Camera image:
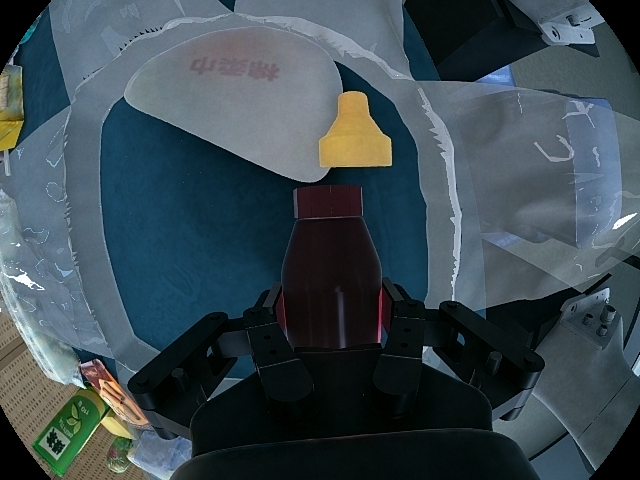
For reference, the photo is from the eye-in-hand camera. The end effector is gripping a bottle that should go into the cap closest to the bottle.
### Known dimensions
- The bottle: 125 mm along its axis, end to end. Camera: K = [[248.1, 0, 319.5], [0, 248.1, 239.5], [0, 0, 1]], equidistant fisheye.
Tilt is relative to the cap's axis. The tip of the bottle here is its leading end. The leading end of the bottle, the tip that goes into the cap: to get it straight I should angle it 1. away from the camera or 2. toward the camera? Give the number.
2
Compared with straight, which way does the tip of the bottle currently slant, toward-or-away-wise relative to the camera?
Away from the camera
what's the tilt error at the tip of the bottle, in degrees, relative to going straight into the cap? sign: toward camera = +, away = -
-9°
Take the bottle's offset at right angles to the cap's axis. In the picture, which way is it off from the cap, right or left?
left
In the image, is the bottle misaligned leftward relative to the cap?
Yes
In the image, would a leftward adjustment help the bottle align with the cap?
No
